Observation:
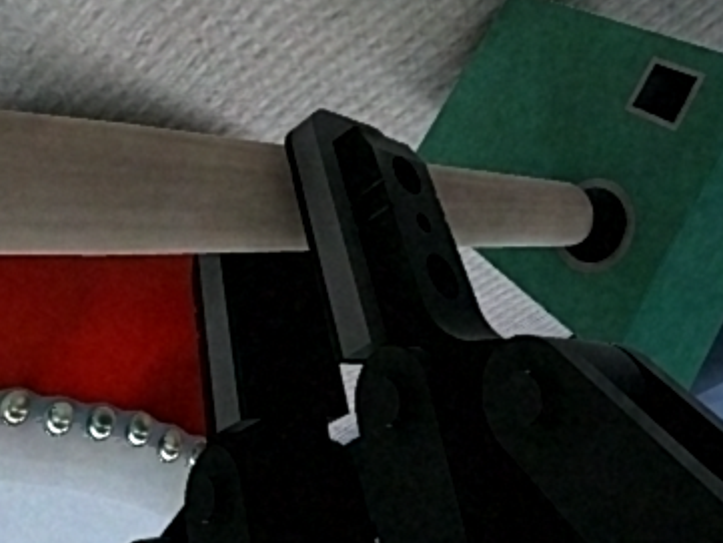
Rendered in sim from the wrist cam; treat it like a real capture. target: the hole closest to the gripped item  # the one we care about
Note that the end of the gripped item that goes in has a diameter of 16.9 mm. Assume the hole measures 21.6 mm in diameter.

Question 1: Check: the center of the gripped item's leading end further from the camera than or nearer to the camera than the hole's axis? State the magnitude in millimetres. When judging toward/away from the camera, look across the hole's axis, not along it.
3.2 mm further
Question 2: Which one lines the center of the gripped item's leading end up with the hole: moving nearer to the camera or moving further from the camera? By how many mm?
3.2 mm nearer
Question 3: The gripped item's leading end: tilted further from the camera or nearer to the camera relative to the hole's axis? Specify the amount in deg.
20° further
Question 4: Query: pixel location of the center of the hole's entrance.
(592, 223)
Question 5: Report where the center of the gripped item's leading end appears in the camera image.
(567, 213)
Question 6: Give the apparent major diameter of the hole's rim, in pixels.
76
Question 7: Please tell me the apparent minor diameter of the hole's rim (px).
64
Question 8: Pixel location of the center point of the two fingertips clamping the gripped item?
(301, 201)
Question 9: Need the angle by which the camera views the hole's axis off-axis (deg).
38
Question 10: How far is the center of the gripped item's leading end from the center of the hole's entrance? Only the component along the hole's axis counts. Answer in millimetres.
7.3 mm
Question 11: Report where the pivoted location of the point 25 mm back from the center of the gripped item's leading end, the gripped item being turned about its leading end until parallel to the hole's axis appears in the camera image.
(513, 178)
